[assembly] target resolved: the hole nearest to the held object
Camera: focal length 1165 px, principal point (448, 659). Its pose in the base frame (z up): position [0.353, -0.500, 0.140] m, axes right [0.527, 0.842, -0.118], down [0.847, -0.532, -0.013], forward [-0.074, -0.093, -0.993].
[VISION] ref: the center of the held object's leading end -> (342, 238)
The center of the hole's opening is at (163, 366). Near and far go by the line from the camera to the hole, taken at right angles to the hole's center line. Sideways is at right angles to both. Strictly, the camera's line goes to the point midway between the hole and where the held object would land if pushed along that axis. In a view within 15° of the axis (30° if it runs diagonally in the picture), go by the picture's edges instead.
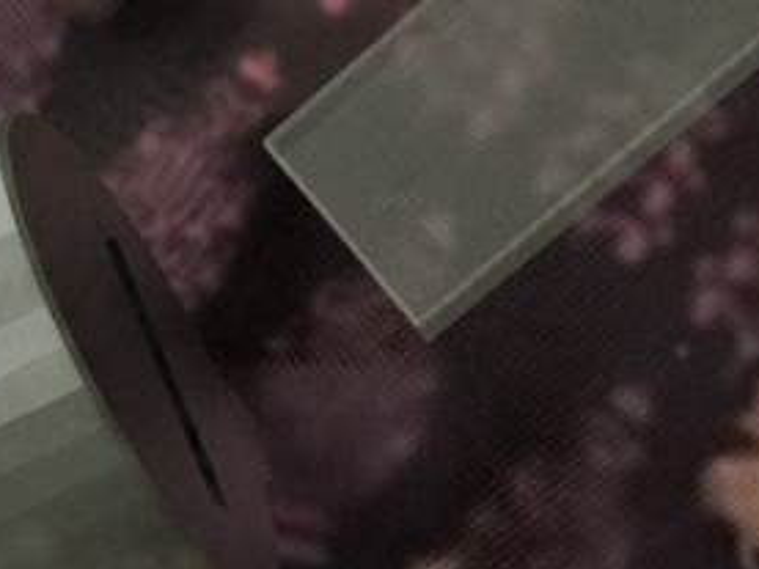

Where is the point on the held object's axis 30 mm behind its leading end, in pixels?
(606, 13)
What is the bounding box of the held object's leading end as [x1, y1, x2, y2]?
[261, 140, 428, 343]
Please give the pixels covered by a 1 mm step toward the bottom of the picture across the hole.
11.5
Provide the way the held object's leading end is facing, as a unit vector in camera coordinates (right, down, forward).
[-0.78, 0.62, 0.10]
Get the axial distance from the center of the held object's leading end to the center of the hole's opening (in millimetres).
19.6 mm
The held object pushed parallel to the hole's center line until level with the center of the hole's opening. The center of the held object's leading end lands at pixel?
(148, 331)
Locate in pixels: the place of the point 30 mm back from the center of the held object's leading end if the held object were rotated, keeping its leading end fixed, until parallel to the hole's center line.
(652, 90)
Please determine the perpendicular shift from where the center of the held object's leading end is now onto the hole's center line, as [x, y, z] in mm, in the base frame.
[3.4, -0.5, -0.2]
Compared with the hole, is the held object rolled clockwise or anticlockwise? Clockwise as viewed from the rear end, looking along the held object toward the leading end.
clockwise
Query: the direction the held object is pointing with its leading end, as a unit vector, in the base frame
[0.11, -0.99, -0.02]
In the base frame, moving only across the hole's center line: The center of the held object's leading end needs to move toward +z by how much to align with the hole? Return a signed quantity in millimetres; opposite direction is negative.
-0.2
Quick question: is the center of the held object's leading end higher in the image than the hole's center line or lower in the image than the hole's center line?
higher
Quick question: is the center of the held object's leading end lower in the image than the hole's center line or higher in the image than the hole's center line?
higher
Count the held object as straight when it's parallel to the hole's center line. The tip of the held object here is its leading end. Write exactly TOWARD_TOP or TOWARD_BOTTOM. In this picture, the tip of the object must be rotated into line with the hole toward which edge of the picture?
TOWARD_TOP
